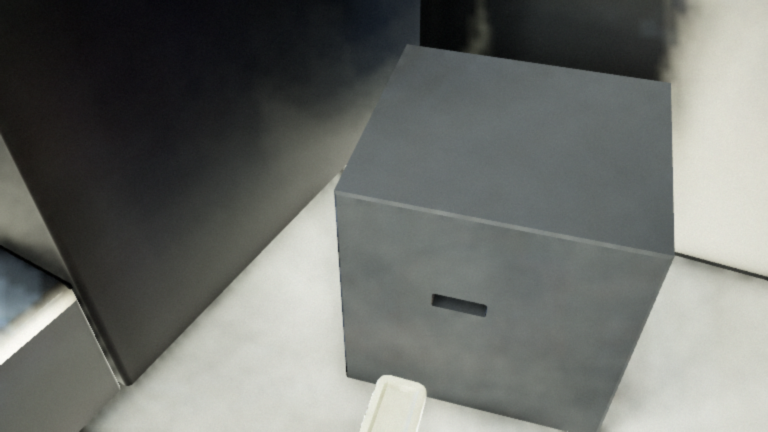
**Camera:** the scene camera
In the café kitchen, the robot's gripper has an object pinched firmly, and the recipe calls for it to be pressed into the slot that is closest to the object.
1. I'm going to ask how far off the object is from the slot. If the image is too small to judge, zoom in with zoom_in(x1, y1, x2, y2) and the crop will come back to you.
zoom_in(310, 252, 490, 432)
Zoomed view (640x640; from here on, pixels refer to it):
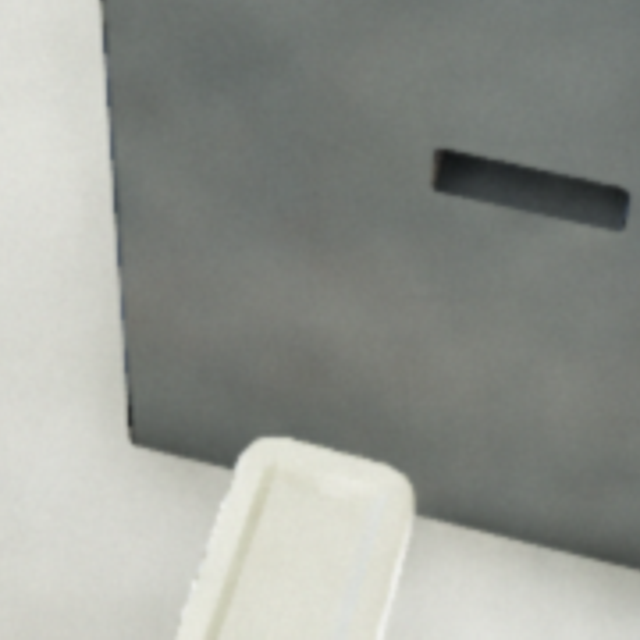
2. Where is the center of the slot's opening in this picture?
[529, 189]
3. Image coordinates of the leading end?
[334, 466]
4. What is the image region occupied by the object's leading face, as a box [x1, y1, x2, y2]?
[248, 428, 422, 505]
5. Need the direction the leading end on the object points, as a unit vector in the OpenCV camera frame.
[0.29, -0.65, 0.70]
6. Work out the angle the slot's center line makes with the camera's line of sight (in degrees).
51
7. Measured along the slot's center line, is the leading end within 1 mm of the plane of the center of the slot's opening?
No
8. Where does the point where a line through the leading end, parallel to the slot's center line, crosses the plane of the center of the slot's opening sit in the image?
[419, 185]
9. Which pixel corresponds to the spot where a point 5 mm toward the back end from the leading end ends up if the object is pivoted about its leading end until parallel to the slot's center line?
[309, 547]
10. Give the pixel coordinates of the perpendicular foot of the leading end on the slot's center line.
[454, 476]
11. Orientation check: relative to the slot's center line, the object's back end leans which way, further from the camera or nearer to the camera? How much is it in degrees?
1° nearer
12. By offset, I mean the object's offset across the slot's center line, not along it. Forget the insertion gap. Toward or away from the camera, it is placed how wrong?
Too far away from the camera
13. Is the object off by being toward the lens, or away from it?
Away from the lens, 3 mm.
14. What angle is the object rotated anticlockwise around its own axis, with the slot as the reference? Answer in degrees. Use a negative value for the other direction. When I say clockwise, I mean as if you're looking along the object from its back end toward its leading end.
-1
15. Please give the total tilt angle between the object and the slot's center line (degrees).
2
